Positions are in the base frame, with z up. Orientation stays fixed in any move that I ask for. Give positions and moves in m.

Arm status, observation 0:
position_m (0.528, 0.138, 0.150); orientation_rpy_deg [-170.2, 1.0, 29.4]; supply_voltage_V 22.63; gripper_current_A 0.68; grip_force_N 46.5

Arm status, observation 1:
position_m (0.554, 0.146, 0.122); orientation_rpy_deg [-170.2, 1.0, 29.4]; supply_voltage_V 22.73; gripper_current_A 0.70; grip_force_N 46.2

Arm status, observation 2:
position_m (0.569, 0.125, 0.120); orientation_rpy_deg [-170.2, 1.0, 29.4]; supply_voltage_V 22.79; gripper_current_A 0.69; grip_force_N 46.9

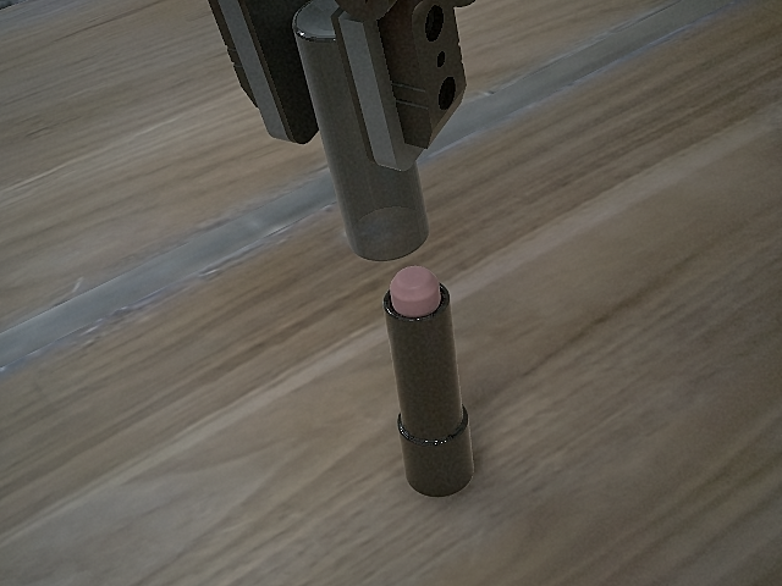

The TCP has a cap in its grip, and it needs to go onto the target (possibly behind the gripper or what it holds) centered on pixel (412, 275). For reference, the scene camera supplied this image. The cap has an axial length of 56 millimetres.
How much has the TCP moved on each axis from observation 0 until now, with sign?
(0.041, -0.013, -0.030)
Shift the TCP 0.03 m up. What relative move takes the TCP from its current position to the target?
(0.000, 0.000, 0.030)
